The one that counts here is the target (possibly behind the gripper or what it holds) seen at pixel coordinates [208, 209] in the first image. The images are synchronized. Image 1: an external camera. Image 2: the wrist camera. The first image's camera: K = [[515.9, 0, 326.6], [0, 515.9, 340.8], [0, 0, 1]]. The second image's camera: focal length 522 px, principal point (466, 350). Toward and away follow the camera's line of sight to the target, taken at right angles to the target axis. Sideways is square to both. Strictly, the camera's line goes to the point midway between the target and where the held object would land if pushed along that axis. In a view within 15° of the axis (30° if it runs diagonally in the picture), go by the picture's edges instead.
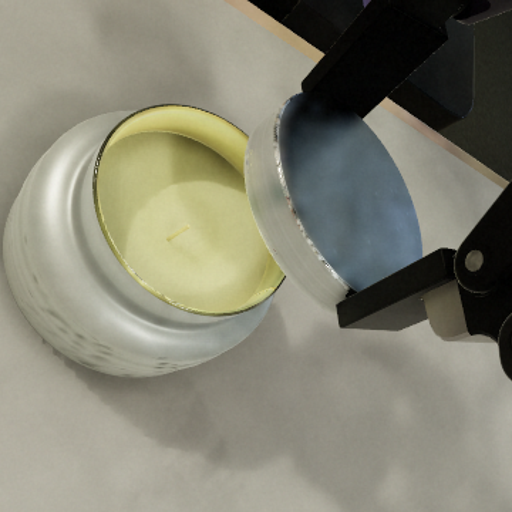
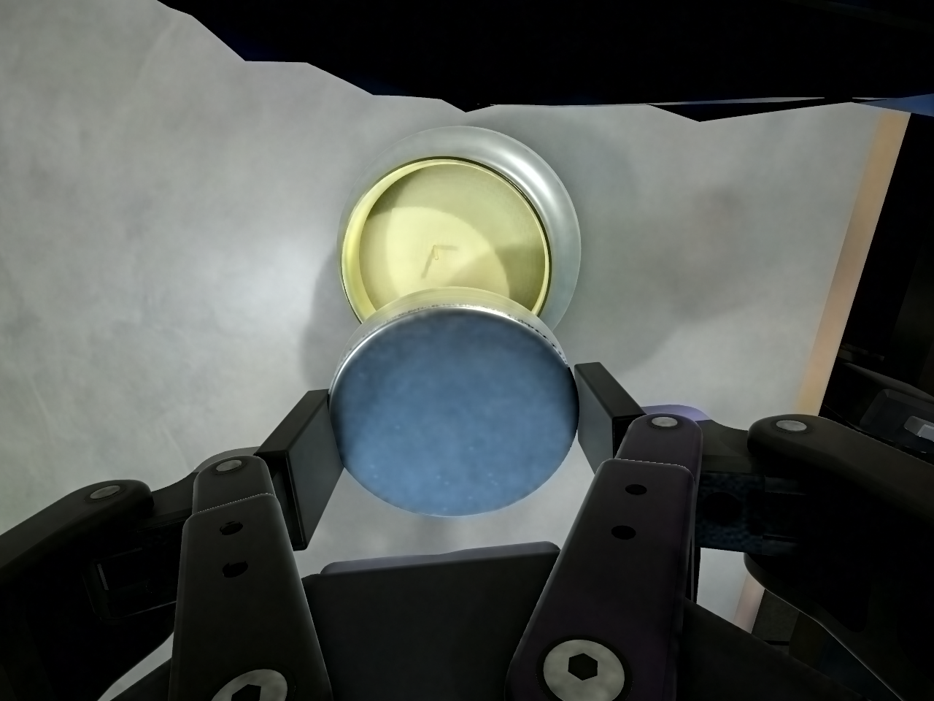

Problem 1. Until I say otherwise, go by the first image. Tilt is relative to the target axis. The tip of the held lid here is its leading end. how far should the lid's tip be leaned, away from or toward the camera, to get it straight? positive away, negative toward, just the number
+13°
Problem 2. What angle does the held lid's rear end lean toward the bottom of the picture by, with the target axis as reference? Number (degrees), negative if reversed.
-1
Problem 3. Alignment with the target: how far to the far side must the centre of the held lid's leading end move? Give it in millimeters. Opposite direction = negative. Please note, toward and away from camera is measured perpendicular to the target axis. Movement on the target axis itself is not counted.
-27.3
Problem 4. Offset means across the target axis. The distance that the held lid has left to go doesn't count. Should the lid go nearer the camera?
Yes
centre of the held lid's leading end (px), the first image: (328, 216)
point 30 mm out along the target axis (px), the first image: (267, 164)
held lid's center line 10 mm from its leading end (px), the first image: (354, 201)
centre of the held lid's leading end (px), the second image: (453, 397)
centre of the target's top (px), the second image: (443, 270)
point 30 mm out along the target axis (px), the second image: (421, 290)
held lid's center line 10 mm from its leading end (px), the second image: (453, 417)
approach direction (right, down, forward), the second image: [0.12, -0.29, 0.95]
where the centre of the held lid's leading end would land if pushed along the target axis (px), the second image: (458, 383)
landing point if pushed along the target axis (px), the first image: (305, 228)
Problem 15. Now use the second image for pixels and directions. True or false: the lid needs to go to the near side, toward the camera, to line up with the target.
True
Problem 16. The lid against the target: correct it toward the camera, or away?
toward the camera
